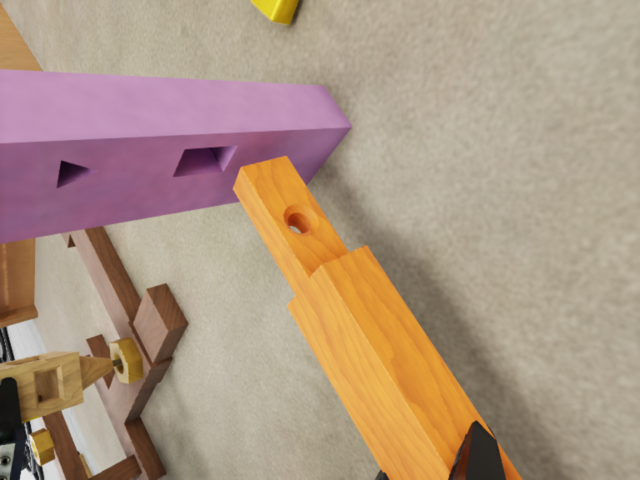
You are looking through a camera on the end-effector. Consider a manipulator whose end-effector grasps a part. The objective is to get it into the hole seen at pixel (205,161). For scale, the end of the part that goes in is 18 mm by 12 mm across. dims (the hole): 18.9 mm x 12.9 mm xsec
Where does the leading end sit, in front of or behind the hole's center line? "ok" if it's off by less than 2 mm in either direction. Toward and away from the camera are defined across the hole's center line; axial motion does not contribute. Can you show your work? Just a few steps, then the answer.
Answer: Leading end at (259, 171), hole at (205, 161)
Gap along the axis ≈ 7.1 mm
Pushed straight in, it lands at (249, 155)
Its miss has a component of 16.7 px away from the viewer
Scale that way ≈ 1.61 px/mm
Offset = 16.7 / 1.61 = 10.4 mm
=> Behind
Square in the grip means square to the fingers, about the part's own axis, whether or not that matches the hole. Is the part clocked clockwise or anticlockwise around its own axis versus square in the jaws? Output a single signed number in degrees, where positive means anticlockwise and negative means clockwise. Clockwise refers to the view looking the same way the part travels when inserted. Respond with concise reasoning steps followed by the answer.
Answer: Across its leading end, its midline runs from (236, 178) to (281, 166)
Square in the fingers, that would run from (237, 174) to (279, 169)
So it's rolled about 11° anticlockwise
=> 11
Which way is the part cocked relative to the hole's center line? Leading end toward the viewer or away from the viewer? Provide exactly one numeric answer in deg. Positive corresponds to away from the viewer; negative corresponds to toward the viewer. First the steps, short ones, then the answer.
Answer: Leading end at (259, 171)
50 mm back along its center line: (337, 297)
If it were straight, that would be at (336, 298)
The difference has a component of 0.2 px away from the viewer
At about 0.51 px/mm, that's 0.2 / 0.51 = 0.4 mm
Its rear end leans asin(0.4 / 50) = 0° that way
=> 0
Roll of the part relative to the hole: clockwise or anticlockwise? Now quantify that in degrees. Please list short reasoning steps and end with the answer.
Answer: Across its leading end, its midline runs from (236, 178) to (281, 166)
Matched to the hole, that would run from (237, 174) to (279, 169)
So it's rolled about 10° anticlockwise
=> 10° anticlockwise
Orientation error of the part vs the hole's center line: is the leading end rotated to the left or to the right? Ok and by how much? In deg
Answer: 1° left
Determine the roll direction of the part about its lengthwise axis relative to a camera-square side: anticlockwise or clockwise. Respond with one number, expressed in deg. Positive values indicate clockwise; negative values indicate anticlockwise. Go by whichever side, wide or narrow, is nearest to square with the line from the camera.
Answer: 33
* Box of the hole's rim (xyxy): [172, 145, 238, 177]
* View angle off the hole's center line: 58°
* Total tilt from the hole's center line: 1°
